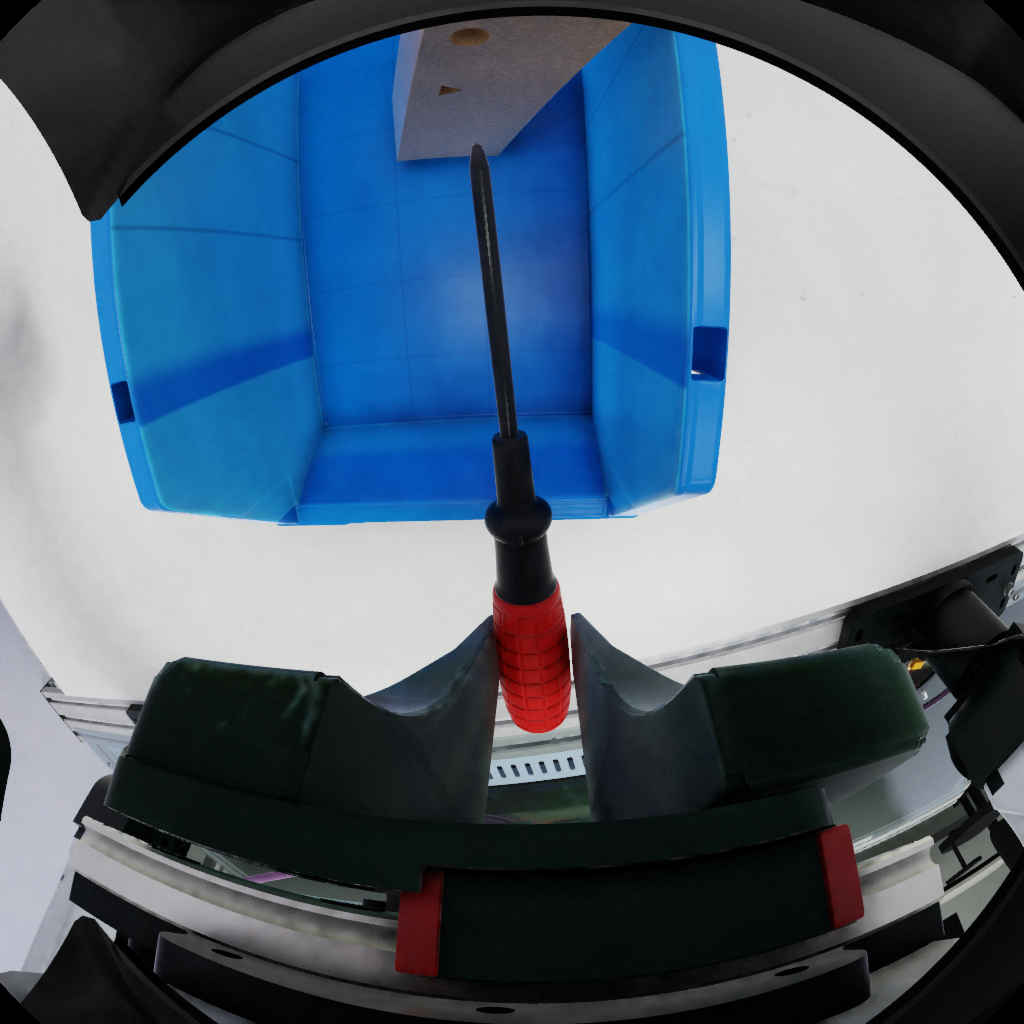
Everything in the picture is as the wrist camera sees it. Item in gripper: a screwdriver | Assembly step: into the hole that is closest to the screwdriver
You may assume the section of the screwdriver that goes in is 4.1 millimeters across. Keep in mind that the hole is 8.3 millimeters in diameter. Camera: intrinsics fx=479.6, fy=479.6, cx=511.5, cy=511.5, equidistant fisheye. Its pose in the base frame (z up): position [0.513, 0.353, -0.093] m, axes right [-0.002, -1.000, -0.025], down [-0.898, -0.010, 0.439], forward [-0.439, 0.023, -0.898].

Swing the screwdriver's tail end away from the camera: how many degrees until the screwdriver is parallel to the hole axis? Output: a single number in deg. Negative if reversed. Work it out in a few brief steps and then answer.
If it were straight, the screwdriver would be seen about 72° from end-on
It's seen about 75° from end-on
Its tail end leans 75 - 72 = 3° away from the camera, so its leading end points toward the camera
So: -3

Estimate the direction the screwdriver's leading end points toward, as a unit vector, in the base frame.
[0.99, 0.10, 0.05]

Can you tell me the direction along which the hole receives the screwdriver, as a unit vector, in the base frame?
[1.00, 0.08, 0.00]

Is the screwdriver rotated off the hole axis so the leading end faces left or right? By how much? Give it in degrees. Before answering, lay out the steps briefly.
Leading end at (476, 143)
50 mm back along its center line: (502, 373)
If it were straight, that would be at (498, 375)
The difference has a component of 4.9 px right
At about 4.72 px/mm, that's 4.9 / 4.72 = 1.0 mm
Its tail end leans asin(1.0 / 50) = 1° that way, so its leading end points left
So: Left, 1 degree

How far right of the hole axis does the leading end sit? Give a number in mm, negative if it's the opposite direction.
-0.6

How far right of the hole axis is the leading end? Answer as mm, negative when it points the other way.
-0.6

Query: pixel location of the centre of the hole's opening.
(469, 37)

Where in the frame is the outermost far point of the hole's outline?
(470, 45)

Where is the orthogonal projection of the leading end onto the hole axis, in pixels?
(479, 143)

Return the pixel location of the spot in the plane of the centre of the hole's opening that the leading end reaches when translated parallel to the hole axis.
(466, 37)

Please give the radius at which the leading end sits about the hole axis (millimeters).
0.6 mm
